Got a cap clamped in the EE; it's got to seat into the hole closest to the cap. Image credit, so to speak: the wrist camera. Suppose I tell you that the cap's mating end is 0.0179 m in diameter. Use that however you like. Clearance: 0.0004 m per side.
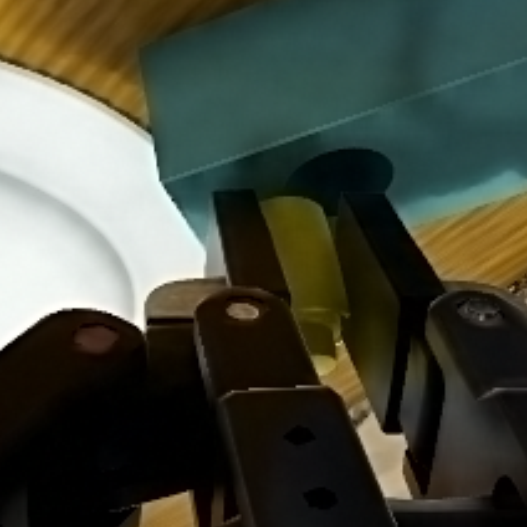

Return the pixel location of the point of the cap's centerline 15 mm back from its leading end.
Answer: (293, 298)
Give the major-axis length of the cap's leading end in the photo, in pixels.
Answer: 91 px
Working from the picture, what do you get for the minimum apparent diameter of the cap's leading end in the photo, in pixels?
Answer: 46 px
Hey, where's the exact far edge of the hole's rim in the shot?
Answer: (345, 214)
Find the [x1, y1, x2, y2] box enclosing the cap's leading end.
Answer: [233, 195, 324, 243]
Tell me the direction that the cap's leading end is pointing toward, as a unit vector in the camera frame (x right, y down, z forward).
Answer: [-0.08, -0.84, 0.53]
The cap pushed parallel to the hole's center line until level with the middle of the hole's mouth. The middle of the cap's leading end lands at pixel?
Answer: (275, 207)
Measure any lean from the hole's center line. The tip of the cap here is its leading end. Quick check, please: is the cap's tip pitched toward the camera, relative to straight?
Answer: Yes
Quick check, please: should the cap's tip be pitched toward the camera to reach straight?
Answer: No
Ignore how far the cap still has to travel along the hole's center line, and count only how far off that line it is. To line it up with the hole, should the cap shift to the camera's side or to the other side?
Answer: the camera's side
